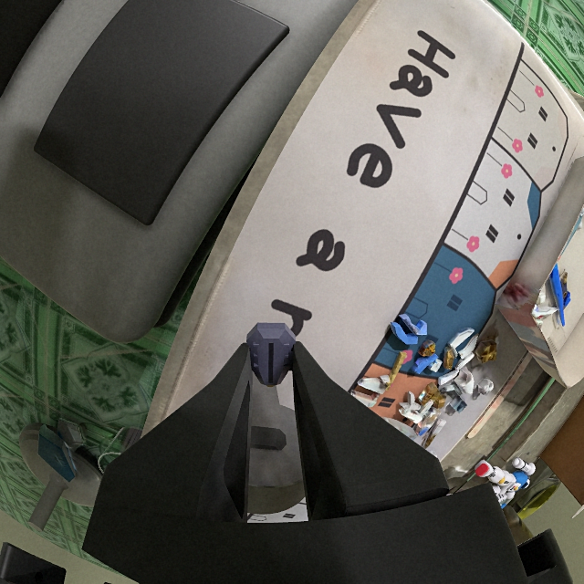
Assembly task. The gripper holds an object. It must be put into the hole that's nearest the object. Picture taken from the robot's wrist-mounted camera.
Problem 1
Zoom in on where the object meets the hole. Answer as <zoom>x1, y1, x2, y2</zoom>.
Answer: <zoom>160, 270, 380, 490</zoom>
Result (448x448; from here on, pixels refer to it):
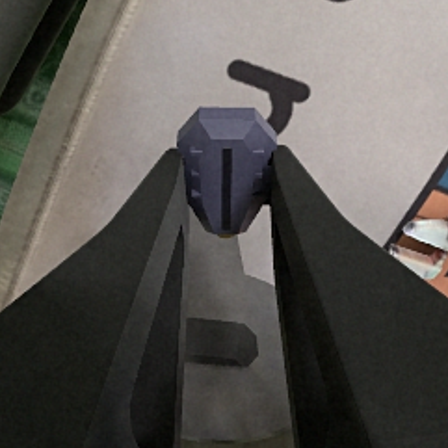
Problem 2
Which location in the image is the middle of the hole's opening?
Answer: (210, 341)
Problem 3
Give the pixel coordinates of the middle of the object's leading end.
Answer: (225, 230)
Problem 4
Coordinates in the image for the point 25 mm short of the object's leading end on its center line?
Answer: (227, 130)
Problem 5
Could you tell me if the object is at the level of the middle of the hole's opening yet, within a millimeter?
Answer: no
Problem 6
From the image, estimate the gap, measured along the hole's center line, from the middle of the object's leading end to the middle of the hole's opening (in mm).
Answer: 34.6 mm
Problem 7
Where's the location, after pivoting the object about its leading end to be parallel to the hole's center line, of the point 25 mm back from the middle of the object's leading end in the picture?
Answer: (246, 120)
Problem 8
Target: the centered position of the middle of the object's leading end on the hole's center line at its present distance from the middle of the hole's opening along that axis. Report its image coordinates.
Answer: (233, 226)
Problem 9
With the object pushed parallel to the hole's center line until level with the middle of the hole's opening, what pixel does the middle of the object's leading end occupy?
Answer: (204, 346)
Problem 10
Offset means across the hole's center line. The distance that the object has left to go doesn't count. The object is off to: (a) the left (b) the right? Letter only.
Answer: a
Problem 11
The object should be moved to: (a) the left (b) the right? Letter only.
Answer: b
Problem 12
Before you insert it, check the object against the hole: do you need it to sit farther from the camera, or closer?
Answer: Farther
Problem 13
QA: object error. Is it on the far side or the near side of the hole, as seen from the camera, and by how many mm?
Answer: Near side, 2.0 mm
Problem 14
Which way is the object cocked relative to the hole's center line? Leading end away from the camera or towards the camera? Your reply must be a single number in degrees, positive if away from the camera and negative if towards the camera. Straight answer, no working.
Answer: 10
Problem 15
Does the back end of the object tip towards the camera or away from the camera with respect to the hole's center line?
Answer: towards
